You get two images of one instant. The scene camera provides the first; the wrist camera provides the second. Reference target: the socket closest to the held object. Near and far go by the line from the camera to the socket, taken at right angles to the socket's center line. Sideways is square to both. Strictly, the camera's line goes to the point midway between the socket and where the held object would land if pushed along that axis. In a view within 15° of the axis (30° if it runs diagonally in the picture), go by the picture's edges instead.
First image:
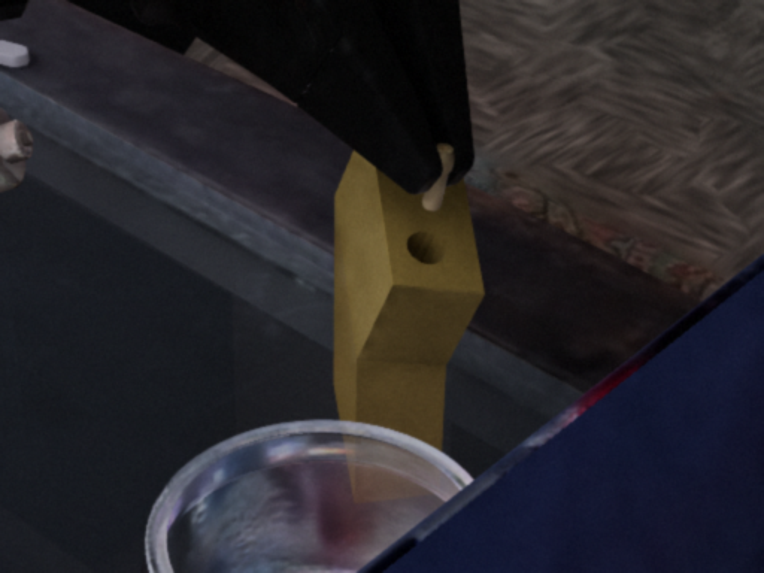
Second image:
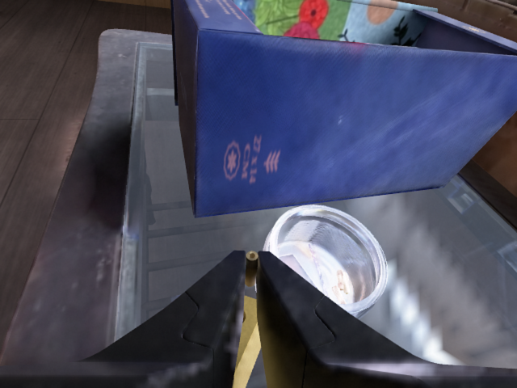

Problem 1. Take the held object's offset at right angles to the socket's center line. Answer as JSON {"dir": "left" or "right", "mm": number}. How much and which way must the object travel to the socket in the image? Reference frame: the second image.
{"dir": "left", "mm": 5.1}

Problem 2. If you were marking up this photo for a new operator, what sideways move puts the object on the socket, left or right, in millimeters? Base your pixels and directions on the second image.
Left, 5.1 mm

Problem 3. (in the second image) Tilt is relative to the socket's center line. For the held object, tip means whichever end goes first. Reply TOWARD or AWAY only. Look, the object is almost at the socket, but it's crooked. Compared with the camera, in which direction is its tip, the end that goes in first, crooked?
AWAY
